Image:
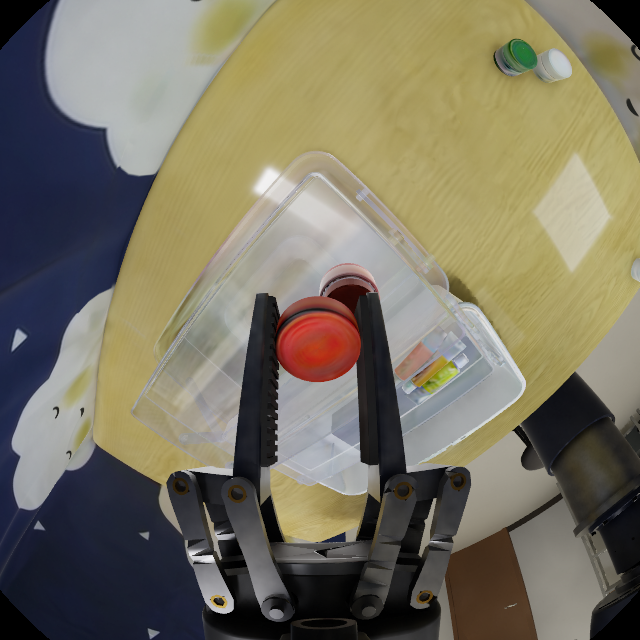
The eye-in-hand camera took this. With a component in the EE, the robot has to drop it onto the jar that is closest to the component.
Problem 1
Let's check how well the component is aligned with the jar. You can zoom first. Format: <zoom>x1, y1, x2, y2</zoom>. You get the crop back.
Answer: <zoom>200, 180, 430, 410</zoom>
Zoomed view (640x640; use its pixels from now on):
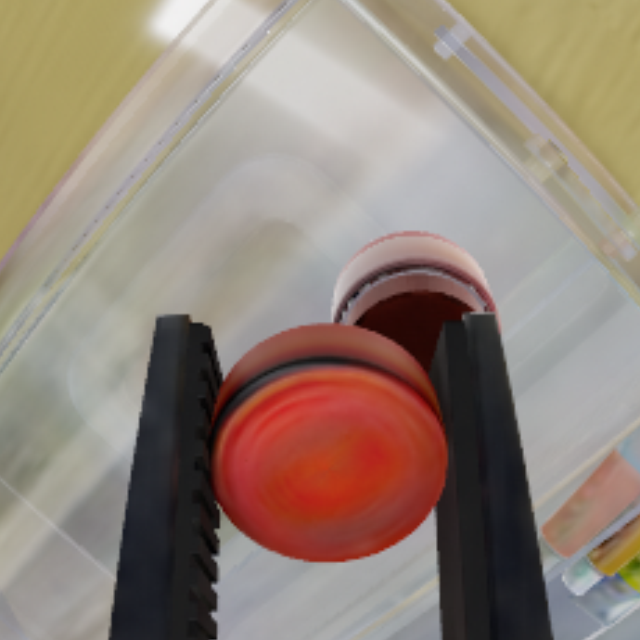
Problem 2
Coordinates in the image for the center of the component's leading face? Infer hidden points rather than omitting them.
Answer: (326, 427)
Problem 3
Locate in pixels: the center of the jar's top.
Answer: (419, 364)
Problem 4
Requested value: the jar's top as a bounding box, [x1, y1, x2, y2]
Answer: [341, 290, 497, 432]
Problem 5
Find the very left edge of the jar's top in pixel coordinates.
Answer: (340, 366)
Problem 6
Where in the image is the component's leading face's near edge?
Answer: (320, 322)
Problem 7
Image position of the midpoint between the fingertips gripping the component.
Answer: (326, 356)
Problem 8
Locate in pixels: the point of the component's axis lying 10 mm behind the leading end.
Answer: (327, 463)
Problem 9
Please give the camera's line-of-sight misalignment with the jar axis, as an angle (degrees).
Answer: 26
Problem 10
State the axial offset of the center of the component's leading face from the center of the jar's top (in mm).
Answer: 26
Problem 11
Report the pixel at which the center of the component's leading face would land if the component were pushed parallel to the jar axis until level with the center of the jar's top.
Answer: (333, 355)
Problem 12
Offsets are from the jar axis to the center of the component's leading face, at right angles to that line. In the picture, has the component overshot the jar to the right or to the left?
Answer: It has overshot to the left.
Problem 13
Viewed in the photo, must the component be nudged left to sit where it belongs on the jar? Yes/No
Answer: No
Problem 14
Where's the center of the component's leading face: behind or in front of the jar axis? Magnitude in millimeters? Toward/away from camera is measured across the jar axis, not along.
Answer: 2 mm in front
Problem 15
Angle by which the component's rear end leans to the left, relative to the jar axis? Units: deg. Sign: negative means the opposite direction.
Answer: -3
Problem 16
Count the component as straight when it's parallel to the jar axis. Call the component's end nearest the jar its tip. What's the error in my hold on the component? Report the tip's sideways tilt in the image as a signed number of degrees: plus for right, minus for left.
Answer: -3°
